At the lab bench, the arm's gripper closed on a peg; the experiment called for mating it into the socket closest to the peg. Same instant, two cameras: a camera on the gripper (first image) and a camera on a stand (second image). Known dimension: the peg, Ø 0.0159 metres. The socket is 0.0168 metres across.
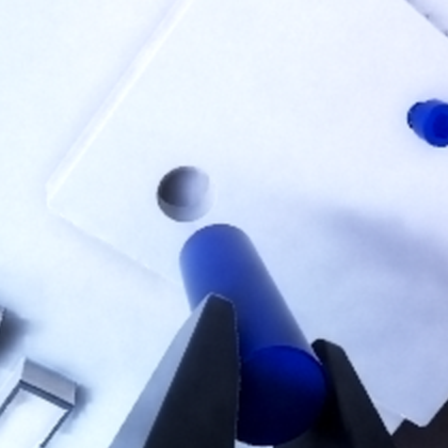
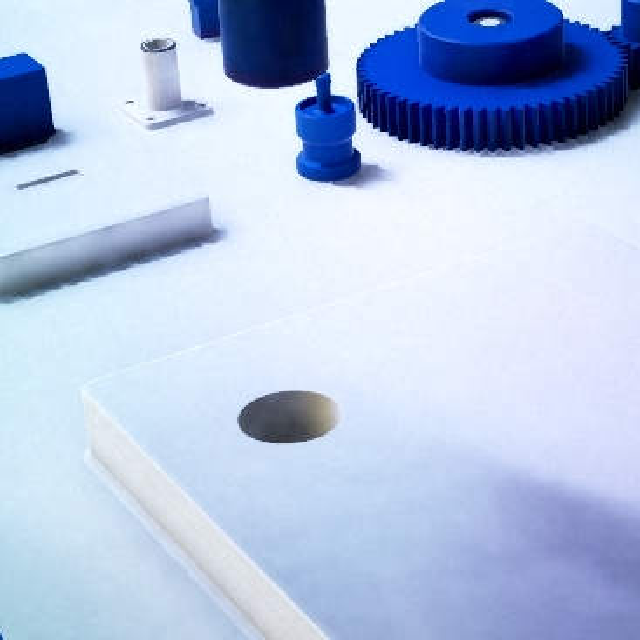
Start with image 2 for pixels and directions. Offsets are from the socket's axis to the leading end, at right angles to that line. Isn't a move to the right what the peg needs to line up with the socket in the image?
No
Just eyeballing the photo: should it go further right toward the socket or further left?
It should go further left.
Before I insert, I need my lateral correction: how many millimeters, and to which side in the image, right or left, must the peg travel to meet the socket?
2.6 mm, left
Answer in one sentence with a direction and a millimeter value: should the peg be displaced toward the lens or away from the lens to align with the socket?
It should be displaced 4.3 mm toward the lens.
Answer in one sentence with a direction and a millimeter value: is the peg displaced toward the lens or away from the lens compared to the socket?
It is displaced 4.3 mm away from the lens.
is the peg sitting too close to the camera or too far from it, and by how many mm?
too far from the camera, 4.3 mm
